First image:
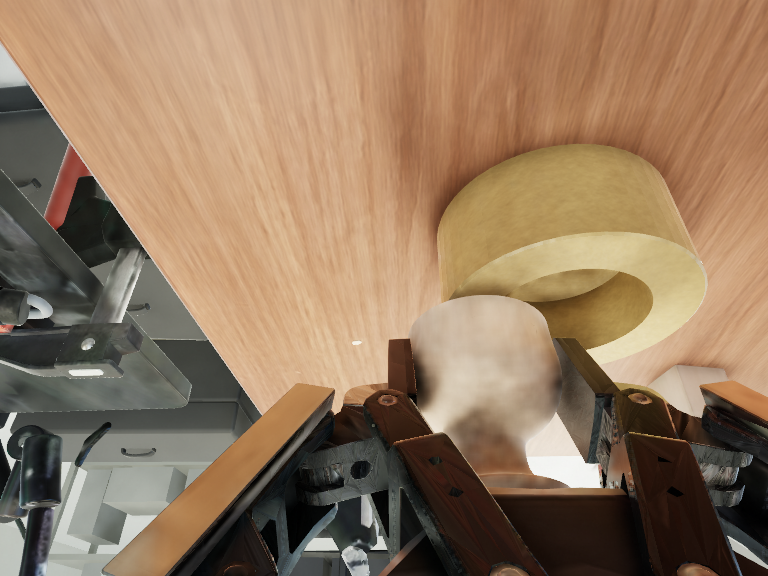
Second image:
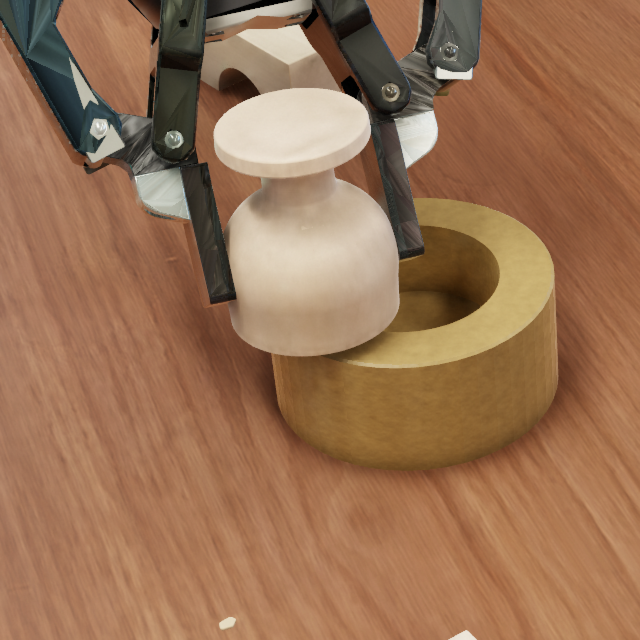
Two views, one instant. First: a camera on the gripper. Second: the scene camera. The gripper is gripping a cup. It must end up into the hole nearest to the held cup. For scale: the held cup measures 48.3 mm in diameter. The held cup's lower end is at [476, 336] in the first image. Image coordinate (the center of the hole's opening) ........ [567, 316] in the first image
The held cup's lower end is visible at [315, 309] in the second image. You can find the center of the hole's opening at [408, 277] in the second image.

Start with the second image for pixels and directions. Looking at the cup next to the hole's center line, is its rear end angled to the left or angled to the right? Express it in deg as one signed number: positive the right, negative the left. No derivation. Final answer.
-0.9

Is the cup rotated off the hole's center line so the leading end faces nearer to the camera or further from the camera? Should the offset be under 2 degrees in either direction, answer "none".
Nearer

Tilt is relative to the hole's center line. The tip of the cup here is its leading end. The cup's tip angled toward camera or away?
toward

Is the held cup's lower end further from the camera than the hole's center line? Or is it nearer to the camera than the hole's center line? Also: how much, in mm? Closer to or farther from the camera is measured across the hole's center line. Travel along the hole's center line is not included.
Nearer, 14.3 mm

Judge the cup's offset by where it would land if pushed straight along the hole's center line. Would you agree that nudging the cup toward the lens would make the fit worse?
Yes
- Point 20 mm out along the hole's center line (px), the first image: [581, 372]
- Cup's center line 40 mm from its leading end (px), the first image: [490, 453]
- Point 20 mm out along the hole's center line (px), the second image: [402, 217]
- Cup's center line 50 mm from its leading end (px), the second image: [294, 149]
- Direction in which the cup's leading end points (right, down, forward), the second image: [0.11, 0.83, 0.54]
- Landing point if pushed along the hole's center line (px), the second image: [316, 316]
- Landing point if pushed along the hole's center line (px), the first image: [475, 330]
